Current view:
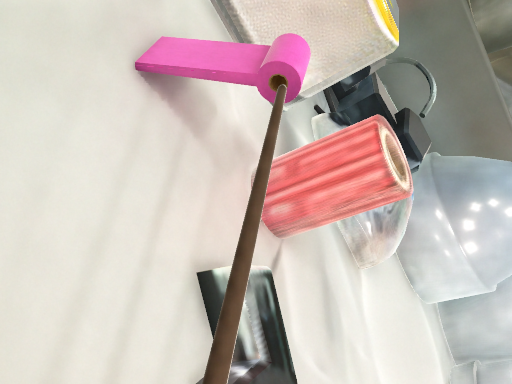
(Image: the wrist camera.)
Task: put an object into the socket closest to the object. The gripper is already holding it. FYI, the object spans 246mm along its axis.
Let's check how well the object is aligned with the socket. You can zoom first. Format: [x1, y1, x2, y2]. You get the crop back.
[220, 40, 320, 140]
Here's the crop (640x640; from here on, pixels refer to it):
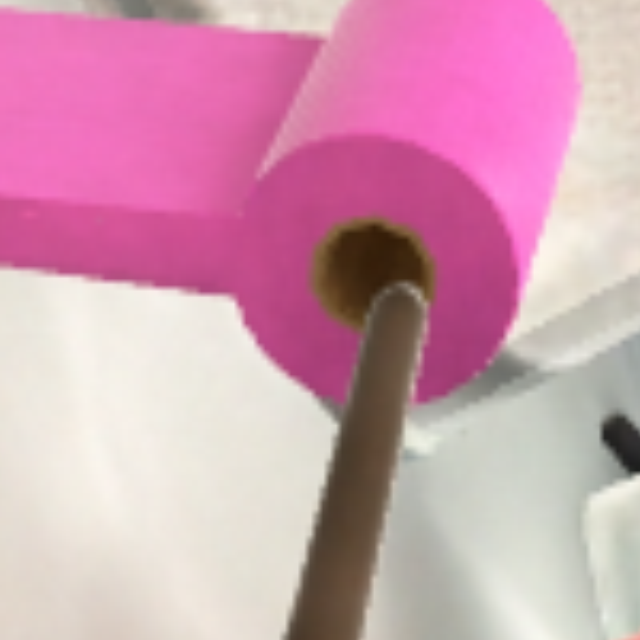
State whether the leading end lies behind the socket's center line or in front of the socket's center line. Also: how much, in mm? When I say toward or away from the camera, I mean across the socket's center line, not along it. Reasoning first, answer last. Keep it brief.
Leading end at (401, 301), socket at (373, 276)
Gap along the axis ≈ 8.2 mm
Pushed straight in, it lands at (419, 254)
Its miss has a component of 37.1 px toward the viewer
Scale that way ≈ 12.9 px/mm
Offset = 37.1 / 12.9 = 2.9 mm
Answer: 2.9 mm in front
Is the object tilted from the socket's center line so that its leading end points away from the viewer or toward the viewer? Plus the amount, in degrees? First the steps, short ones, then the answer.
If it were straight, the object would be seen about 25° from end-on
It's seen about 38° from end-on
Its tail end leans 38 - 25 = 13° away from the viewer, so its leading end points toward the viewer
Answer: 13° toward
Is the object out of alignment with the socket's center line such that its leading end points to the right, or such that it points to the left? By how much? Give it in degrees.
5° left
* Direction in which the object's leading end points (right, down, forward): [0.17, -0.75, 0.64]
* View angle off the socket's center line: 25°
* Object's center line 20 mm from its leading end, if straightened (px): (353, 427)
